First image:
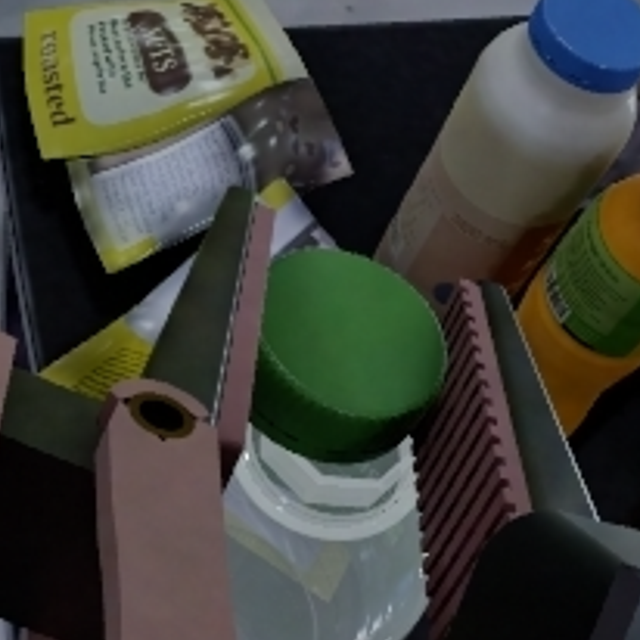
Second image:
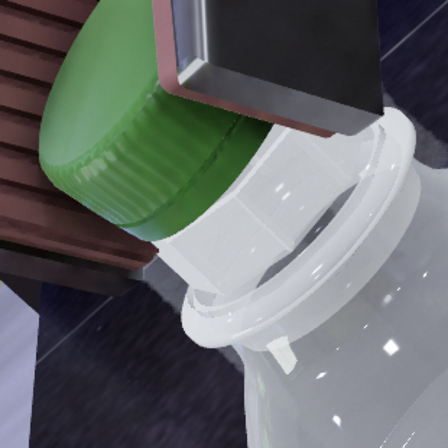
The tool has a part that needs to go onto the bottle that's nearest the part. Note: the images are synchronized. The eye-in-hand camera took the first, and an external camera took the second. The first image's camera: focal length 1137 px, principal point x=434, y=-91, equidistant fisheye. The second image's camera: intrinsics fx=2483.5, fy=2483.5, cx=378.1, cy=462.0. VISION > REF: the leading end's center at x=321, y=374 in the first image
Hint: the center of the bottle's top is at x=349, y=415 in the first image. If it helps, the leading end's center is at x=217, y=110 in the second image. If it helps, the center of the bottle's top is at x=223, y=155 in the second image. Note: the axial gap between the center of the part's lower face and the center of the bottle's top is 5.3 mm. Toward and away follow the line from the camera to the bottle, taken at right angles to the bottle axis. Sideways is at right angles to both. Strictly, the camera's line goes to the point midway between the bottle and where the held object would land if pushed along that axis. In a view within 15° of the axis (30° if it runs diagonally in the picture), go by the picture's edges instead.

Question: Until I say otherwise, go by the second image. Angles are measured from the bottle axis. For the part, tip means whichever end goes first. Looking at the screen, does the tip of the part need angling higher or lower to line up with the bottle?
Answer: Lower

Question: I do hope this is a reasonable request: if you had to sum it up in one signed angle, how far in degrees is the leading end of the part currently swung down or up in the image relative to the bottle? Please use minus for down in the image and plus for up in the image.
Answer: +11°

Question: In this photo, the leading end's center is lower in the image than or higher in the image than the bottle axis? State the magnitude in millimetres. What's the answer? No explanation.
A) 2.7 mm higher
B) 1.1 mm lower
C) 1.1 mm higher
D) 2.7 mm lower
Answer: A

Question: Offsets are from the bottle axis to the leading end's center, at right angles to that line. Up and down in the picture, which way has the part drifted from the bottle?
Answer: Up

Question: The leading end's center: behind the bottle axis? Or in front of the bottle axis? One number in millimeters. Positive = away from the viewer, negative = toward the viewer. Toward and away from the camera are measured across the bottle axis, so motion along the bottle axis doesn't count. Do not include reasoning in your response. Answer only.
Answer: -5.7

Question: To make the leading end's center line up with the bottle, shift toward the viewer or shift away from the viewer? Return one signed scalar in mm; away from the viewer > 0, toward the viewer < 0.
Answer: 5.7
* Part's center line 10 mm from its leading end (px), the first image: x=347, y=334
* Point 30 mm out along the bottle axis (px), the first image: x=413, y=319
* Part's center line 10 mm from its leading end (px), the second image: x=133, y=55
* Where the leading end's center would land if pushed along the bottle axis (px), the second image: x=255, y=147
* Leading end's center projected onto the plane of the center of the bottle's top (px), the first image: x=312, y=390
